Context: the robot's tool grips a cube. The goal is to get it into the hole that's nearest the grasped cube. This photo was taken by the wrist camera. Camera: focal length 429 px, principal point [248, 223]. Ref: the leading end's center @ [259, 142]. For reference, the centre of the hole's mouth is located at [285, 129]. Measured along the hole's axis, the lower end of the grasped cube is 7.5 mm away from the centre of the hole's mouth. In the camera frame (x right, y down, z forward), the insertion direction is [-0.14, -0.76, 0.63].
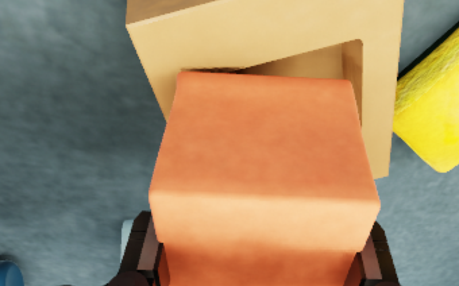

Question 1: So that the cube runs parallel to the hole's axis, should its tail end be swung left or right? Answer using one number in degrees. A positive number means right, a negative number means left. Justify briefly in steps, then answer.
Leading end at [259, 142]
50 mm back along its center line: [258, 224]
If it were straight, that would be at [280, 224]
The difference has a component of 20.8 px left
At about 2.58 px/mm, that's 20.8 / 2.58 = 8.1 mm
Its tail end leans asin(8.1 / 50) = 9° that way, so its leading end points right
Answer: 9
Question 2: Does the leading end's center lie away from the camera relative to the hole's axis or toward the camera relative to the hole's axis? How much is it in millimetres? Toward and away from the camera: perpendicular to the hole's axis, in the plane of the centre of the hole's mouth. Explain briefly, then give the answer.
Leading end at [259, 142], hole at [285, 129]
Gap along the axis ≈ 7.5 mm
Pushed straight in, it lands at [256, 132]
Its miss has a component of 6.4 px toward the camera
Scale that way ≈ 1.65 px/mm
Offset = 6.4 / 1.65 = 3.9 mm
Answer: Toward, 3.9 mm
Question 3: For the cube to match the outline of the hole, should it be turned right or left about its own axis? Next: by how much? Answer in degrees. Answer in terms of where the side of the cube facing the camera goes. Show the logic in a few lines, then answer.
Across its leading end, its midline runs from [184, 138] to [334, 145]
Matched to the hole, that would run from [187, 152] to [335, 131]
So it's rolled about 13° right
Answer: Left, 13°
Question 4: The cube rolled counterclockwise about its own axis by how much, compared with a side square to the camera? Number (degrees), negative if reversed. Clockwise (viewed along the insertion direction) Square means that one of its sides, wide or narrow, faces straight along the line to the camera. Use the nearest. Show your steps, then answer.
Across its leading end, its midline runs from [184, 138] to [334, 145]
Square to the camera, that would run from [184, 141] to [335, 142]
So it's rolled about 3° clockwise
Answer: -3
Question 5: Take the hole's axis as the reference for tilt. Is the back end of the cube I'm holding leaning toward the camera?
Yes.
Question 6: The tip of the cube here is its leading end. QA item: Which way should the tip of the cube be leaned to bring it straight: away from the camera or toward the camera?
The tip should be leaned 3° toward the camera.
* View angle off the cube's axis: 39°
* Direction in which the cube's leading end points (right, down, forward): [0.02, -0.76, 0.65]
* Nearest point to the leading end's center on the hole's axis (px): [288, 139]
